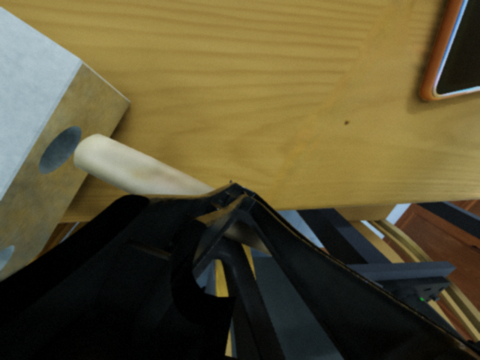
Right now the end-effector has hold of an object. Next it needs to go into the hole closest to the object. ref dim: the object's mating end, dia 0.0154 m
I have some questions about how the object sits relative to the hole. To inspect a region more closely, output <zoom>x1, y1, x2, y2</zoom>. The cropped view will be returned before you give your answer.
<zoom>0, 10, 250, 260</zoom>
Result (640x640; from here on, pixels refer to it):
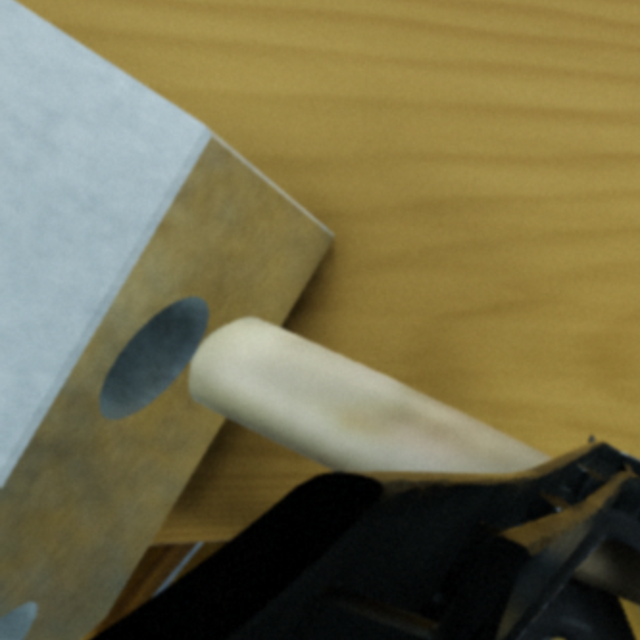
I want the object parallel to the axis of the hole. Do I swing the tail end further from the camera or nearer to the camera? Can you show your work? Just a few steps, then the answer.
If it were straight, the object would be seen about 75° from end-on
It's seen about 63° from end-on
Its tail end leans 75 - 63 = 12° nearer to the camera, so its leading end points further from the camera
So: further
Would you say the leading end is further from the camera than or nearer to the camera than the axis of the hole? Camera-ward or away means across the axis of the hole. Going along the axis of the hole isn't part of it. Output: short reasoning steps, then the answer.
Leading end at [216, 354], hole at [159, 357]
Gap along the axis ≈ 5.2 mm
Pushed straight in, it lands at [170, 332]
Its miss has a component of 7.0 px nearer to the camera
Scale that way ≈ 3.31 px/mm
Offset = 7.0 / 3.31 = 2.1 mm
So: nearer
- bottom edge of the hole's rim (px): [112, 419]
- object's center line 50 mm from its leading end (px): [546, 509]
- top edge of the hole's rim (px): [203, 299]
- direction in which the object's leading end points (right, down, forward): [-0.85, -0.46, -0.24]
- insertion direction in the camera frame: [-0.77, -0.47, -0.43]
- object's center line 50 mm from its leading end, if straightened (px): [532, 501]
